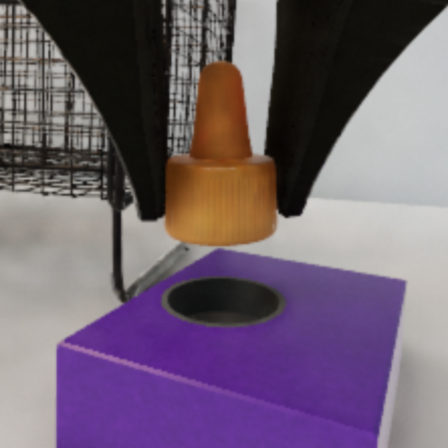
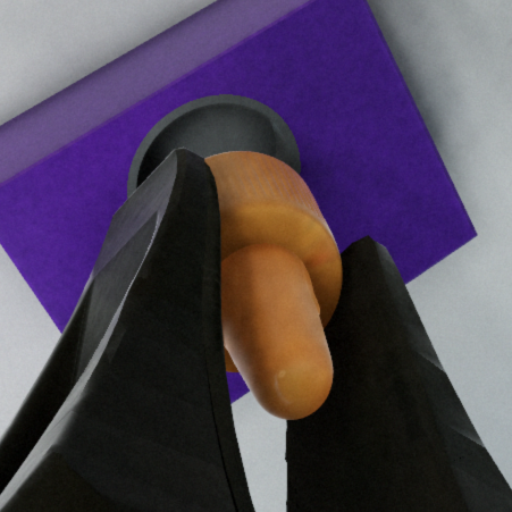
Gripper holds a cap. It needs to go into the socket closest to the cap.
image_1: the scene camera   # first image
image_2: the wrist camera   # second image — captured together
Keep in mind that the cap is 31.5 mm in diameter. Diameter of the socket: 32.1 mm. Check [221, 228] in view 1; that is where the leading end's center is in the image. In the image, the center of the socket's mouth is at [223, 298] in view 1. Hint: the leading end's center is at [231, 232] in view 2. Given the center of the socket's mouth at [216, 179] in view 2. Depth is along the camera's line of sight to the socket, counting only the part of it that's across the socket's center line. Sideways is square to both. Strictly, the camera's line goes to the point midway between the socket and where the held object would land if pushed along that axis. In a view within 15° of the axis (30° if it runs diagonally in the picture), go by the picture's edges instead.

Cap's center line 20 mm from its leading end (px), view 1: [220, 157]
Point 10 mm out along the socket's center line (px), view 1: [225, 264]
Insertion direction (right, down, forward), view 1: [-0.05, 0.99, 0.09]
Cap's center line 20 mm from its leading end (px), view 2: [257, 291]
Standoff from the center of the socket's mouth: 20.9 mm
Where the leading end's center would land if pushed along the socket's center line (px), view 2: [205, 182]
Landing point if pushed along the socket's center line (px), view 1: [218, 300]
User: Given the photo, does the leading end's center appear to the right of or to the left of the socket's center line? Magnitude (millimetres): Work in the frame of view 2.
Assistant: Left, 2.2 mm
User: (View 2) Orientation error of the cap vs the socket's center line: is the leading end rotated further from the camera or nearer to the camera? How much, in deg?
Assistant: Further, 2°
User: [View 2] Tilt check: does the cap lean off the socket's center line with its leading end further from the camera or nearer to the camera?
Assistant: Further
